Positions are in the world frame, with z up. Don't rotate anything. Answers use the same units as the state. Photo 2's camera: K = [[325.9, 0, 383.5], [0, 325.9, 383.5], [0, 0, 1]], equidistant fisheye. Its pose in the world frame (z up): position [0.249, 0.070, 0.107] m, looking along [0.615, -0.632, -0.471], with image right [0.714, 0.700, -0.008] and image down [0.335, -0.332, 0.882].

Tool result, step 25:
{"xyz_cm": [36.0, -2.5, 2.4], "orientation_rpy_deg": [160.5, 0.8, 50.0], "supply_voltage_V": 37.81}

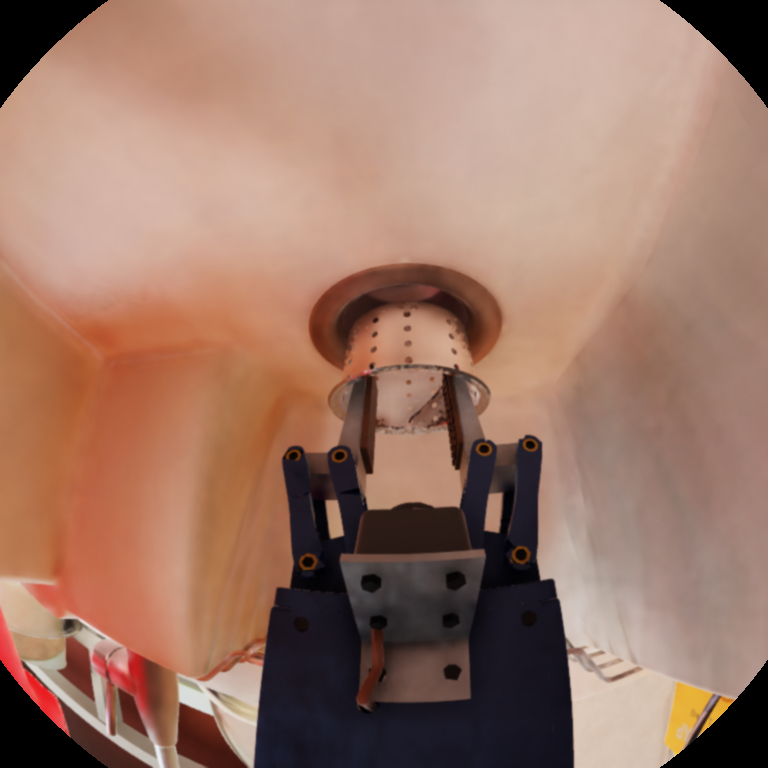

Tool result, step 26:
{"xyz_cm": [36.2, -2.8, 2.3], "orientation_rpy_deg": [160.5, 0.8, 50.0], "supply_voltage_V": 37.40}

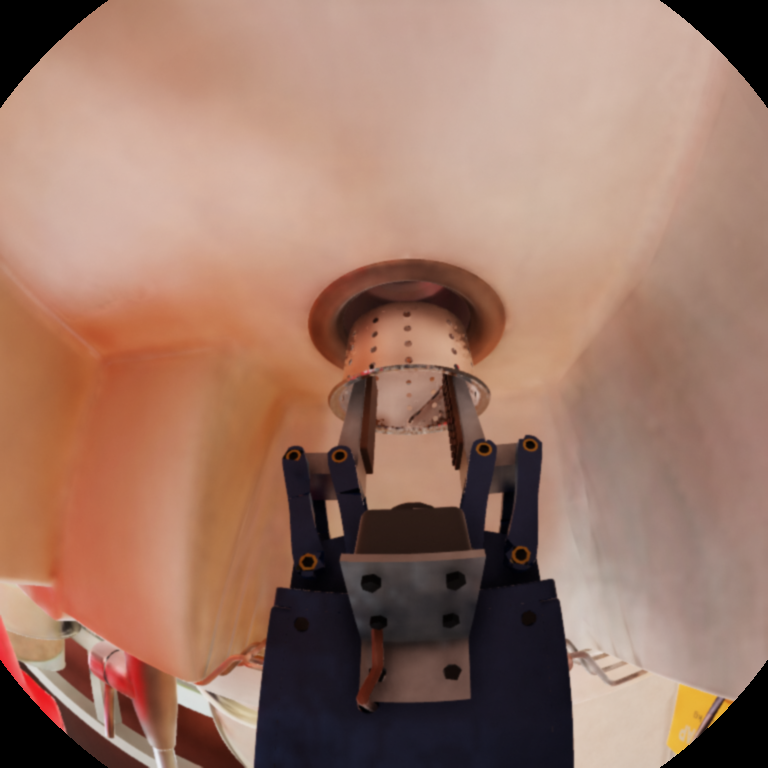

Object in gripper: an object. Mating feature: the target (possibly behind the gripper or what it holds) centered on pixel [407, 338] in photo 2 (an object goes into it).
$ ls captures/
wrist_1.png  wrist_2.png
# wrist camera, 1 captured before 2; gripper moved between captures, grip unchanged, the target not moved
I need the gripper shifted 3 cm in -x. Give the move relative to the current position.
[-3.0, 0.0, 0.0]
